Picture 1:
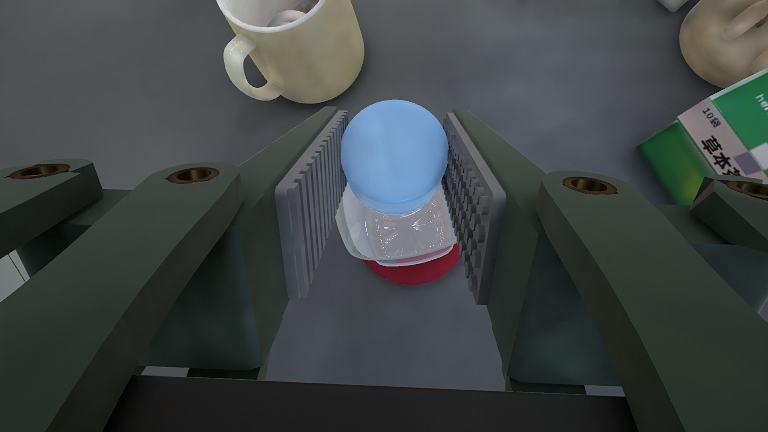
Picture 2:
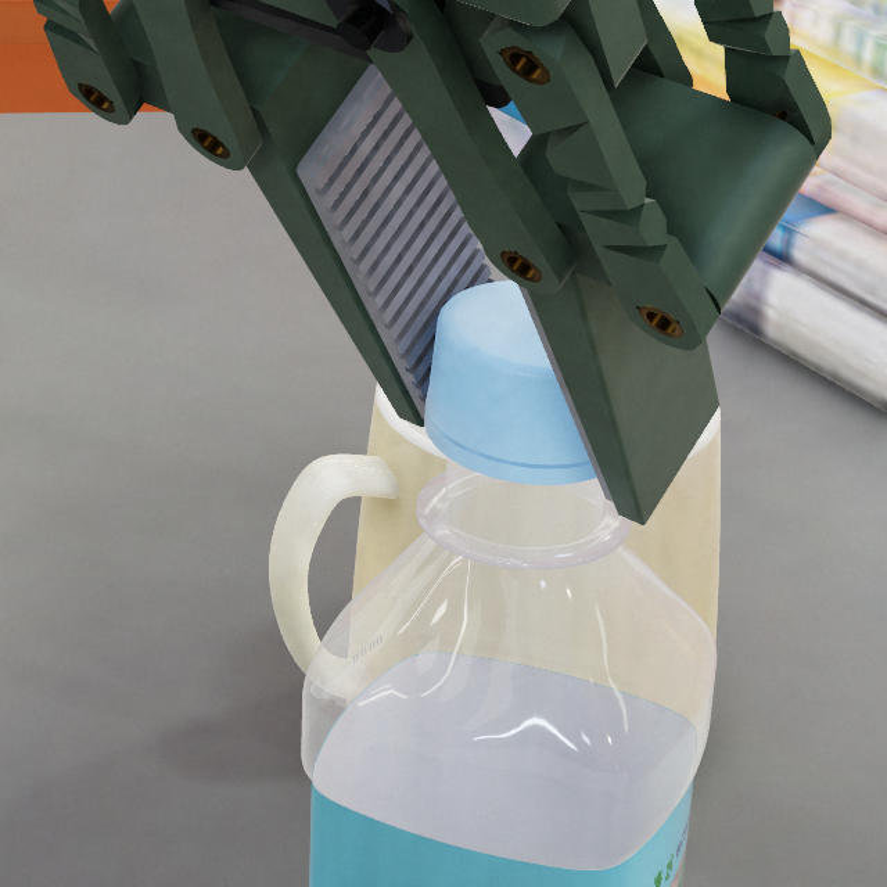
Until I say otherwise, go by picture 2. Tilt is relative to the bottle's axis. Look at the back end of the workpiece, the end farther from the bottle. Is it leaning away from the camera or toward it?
Toward it
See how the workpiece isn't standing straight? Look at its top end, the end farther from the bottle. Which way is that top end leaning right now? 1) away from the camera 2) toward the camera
2
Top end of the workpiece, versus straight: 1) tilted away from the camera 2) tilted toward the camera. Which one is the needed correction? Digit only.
1
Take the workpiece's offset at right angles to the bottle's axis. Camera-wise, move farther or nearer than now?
Farther
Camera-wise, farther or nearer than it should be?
Nearer
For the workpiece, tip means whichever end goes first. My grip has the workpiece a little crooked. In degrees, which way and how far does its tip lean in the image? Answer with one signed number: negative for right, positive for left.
4°
